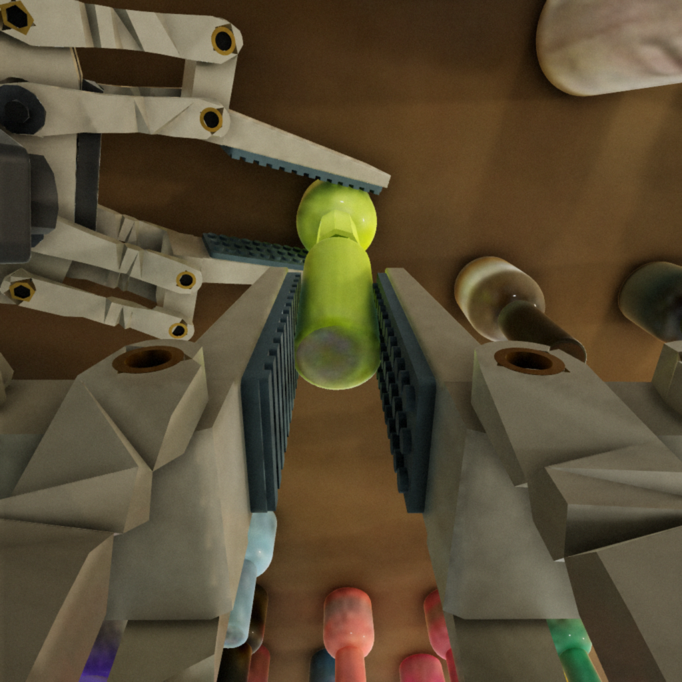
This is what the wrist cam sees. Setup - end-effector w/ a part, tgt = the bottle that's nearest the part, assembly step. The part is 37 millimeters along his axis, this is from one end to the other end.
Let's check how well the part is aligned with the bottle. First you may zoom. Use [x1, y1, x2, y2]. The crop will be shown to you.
[250, 200, 450, 400]
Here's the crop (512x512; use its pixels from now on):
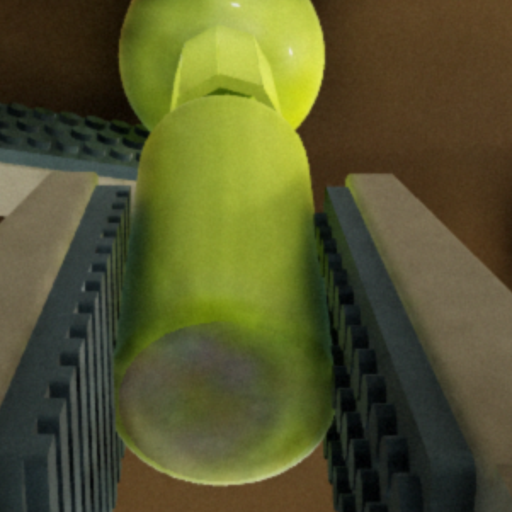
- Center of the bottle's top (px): (225, 132)
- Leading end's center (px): (223, 170)
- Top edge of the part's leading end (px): (223, 91)
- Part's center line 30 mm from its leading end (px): (222, 352)
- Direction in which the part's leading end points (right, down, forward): [0.00, -0.61, 0.80]

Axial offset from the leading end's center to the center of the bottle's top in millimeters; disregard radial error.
Hard to tell when looking along the axis: probably 9 to 23 mm. A look from the side would settle it.
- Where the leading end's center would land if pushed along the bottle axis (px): (221, 137)
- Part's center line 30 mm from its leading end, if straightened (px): (230, 277)

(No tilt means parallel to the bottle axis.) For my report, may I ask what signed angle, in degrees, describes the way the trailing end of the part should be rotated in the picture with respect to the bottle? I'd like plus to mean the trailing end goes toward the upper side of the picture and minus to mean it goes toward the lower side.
+12.5°

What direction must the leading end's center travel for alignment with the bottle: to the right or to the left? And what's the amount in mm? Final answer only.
0 mm

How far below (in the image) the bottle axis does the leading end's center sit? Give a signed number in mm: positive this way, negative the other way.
+1
